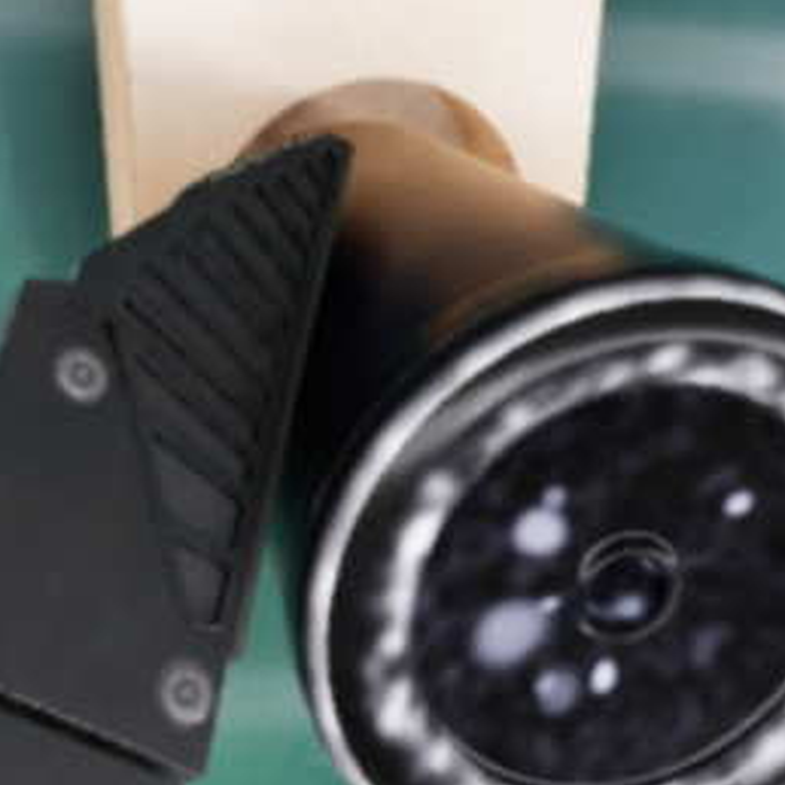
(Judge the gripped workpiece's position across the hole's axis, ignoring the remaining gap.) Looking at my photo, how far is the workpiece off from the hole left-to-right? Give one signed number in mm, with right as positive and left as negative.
-5.5 mm
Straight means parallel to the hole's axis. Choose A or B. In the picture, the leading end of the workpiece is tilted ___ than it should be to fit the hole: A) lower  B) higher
A
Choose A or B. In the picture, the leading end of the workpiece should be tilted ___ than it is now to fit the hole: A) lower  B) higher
B
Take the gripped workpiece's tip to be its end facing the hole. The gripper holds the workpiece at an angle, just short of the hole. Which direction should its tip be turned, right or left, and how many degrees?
Left, 4.0 degrees
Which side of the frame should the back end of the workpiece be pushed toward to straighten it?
Right
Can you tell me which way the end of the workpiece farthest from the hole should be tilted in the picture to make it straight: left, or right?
Right
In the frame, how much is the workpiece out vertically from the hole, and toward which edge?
5.6 mm, toward the bottom edge
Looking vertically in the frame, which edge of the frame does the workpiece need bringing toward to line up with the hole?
The top edge
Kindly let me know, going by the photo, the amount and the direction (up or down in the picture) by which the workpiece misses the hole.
Down, 5.6 mm
